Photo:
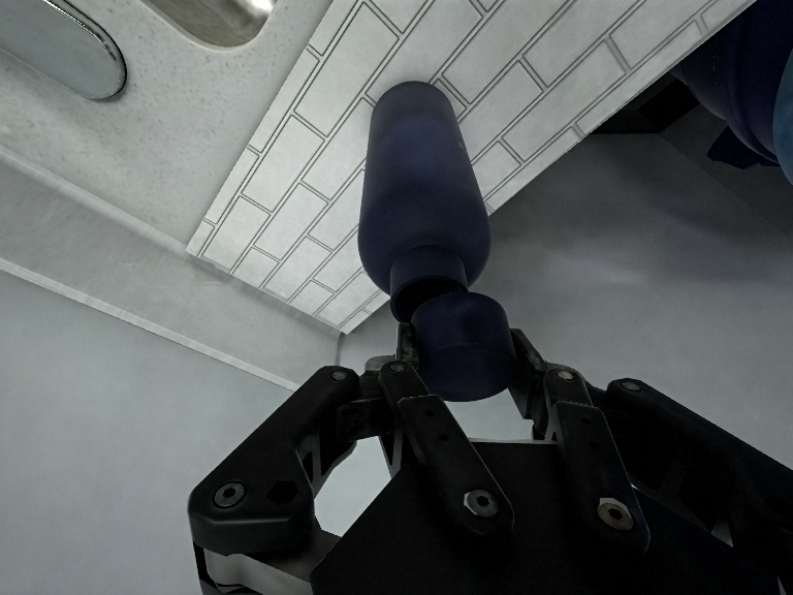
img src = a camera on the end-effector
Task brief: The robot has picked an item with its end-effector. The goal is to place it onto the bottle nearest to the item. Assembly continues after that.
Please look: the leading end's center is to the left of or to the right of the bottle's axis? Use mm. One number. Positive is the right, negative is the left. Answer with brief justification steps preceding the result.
Leading end at (457, 323), bottle at (430, 305)
Gap along the axis ≈ 8.5 mm
Pushed straight on, it lands at (455, 309)
Its miss has a component of 24.5 px to the right
Scale that way ≈ 2.19 px/mm
Offset = 24.5 / 2.19 = 11.2 mm
Answer: +11.2

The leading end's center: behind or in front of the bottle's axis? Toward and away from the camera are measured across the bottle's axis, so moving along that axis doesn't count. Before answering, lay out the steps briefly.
Leading end at (457, 323), bottle at (430, 305)
Gap along the axis ≈ 8.5 mm
Pushed straight on, it lands at (455, 309)
Its miss has a component of 7.8 px away from the viewer
Scale that way ≈ 1.5 px/mm
Offset = 7.8 / 1.5 = 5.2 mm
Answer: behind

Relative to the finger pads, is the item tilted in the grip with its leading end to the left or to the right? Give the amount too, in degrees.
0°
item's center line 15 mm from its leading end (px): (461, 351)
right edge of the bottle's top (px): (470, 300)
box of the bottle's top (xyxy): [390, 275, 470, 330]
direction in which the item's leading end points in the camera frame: [0.02, -0.72, 0.69]
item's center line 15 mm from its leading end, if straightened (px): (462, 350)
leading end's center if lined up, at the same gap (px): (431, 319)
